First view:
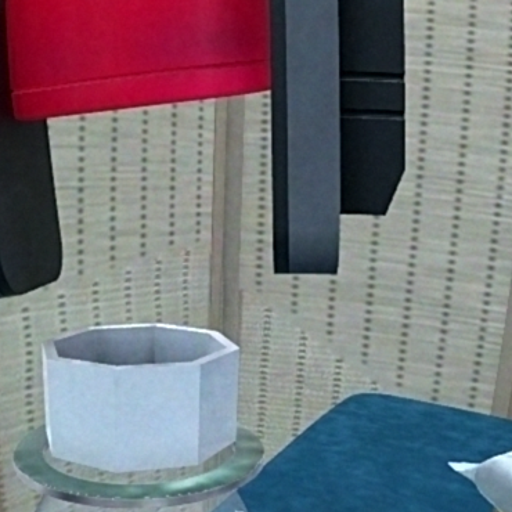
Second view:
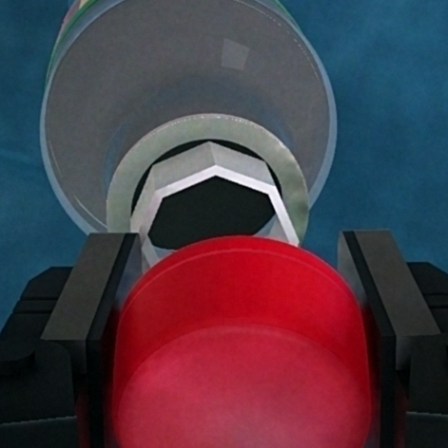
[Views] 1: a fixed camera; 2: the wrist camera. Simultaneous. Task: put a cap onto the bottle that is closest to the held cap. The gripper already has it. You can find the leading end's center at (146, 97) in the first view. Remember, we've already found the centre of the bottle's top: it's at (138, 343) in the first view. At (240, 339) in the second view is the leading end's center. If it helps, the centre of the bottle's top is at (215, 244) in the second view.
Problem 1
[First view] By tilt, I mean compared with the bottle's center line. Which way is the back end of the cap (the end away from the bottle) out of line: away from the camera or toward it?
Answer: Toward it

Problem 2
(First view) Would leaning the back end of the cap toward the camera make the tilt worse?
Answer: Yes

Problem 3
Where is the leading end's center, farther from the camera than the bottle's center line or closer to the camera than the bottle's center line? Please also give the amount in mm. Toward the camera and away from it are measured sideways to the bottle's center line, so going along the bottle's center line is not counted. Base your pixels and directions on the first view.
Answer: 0 mm

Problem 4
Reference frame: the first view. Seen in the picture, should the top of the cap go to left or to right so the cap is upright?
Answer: right

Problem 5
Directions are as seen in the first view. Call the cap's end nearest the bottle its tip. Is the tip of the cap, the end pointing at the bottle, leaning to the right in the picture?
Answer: Yes

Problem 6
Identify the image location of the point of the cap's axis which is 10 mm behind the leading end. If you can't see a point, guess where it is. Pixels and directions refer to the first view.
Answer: (138, 17)

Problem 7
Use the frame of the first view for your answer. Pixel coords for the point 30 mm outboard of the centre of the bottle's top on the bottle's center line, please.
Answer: (142, 102)

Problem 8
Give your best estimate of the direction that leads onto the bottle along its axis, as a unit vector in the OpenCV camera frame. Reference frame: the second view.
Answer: [-0.11, -0.24, 0.96]

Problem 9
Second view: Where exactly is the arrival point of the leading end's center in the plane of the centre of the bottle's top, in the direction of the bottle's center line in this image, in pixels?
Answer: (219, 245)

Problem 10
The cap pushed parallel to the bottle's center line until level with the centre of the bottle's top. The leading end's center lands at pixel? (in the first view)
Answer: (141, 343)
